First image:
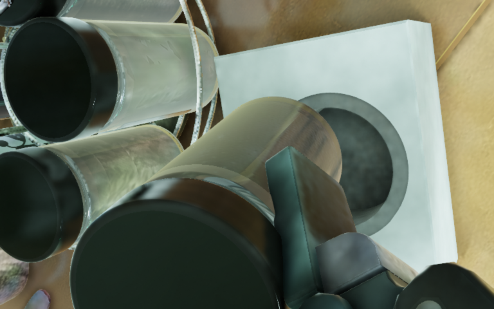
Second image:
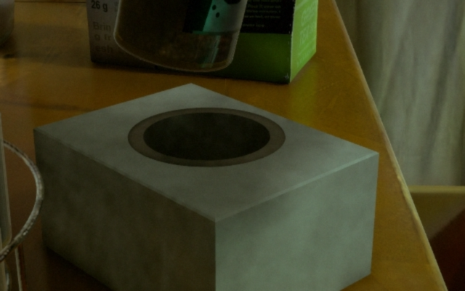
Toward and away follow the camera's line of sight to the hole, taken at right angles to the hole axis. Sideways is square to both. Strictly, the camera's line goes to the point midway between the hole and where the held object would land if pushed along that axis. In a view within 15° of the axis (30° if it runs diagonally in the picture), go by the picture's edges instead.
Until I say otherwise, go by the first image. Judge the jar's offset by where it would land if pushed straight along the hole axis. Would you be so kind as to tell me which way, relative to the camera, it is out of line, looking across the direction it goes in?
Away from the camera
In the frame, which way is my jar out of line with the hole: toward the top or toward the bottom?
top
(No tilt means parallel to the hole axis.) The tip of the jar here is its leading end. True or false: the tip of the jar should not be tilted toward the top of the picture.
True
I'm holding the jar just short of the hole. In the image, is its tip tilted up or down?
Up
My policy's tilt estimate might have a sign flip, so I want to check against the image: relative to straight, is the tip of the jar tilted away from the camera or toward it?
The tip is tilted away from the camera.
